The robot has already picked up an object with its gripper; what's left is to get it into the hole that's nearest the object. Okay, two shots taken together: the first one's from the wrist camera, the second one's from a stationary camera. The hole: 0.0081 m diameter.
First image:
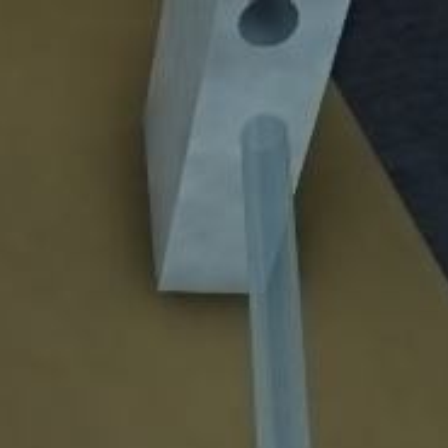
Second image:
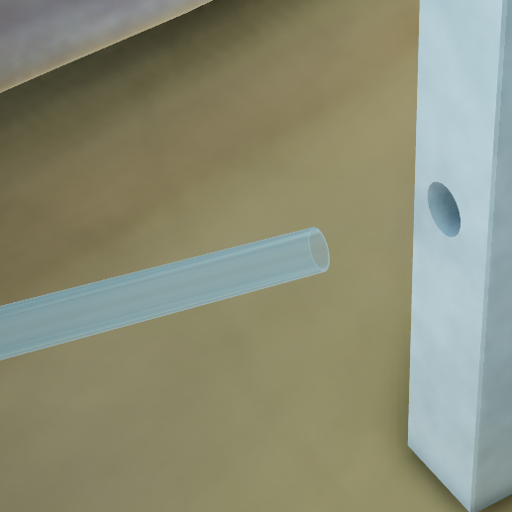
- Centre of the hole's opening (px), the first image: (268, 21)
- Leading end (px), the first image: (264, 132)
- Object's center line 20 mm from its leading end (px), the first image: (271, 244)
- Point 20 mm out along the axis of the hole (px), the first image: (281, 137)
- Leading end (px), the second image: (318, 249)
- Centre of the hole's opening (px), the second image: (443, 209)
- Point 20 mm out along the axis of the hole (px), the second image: (318, 257)
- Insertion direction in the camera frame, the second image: [0.78, -0.31, 0.55]
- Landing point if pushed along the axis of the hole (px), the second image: (435, 205)
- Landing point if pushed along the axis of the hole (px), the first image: (253, 24)

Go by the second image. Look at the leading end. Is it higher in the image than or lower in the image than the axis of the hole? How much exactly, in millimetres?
1 mm higher

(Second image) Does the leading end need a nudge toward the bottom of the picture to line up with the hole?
Yes

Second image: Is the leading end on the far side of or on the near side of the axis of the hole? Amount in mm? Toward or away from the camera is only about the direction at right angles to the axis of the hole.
2 mm to the far side

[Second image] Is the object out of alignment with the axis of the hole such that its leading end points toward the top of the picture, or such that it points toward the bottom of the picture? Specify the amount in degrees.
5.5° down

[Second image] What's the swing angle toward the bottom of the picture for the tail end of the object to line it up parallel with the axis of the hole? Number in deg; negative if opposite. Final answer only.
+5.5
